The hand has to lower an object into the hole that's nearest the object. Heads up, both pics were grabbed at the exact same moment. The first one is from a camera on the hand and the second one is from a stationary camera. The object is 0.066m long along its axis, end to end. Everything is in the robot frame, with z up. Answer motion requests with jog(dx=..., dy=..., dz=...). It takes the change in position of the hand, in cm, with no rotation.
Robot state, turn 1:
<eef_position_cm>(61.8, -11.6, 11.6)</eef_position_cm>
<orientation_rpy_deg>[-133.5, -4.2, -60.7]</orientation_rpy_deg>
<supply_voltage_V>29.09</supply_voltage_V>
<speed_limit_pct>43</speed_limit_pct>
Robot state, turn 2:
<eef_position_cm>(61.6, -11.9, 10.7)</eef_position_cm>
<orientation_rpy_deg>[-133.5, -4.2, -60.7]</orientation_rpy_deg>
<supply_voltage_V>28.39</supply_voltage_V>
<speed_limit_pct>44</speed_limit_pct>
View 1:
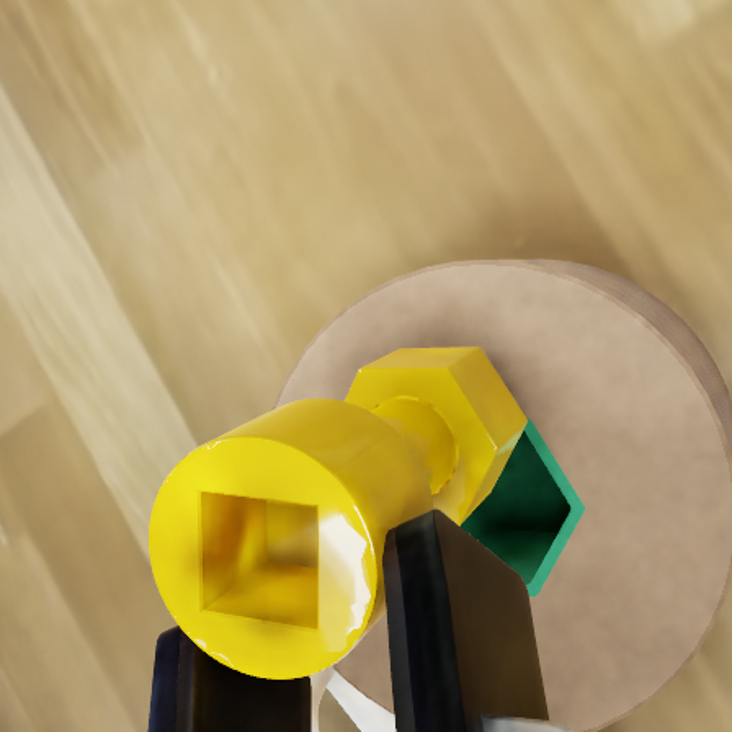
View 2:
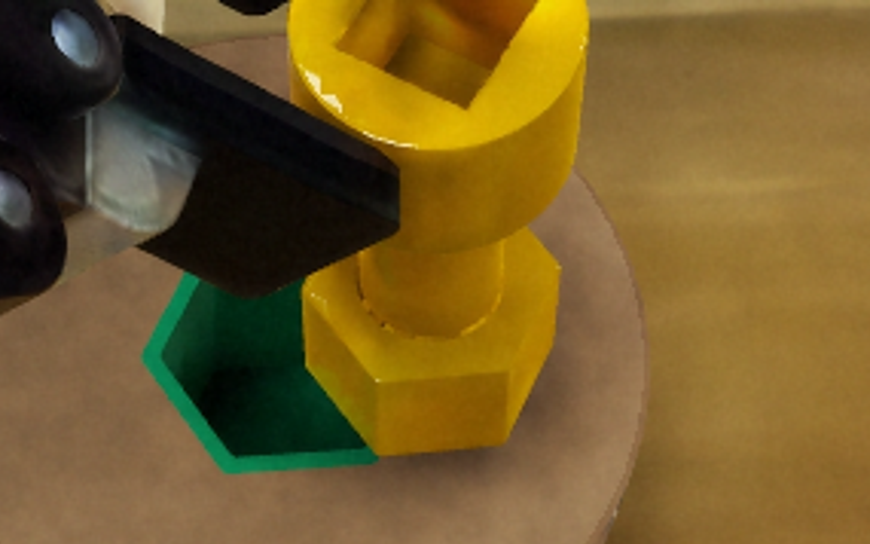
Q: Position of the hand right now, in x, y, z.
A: (61.6, -11.9, 10.7)

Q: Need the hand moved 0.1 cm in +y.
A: jog(dx=0.0, dy=0.1, dz=0.0)
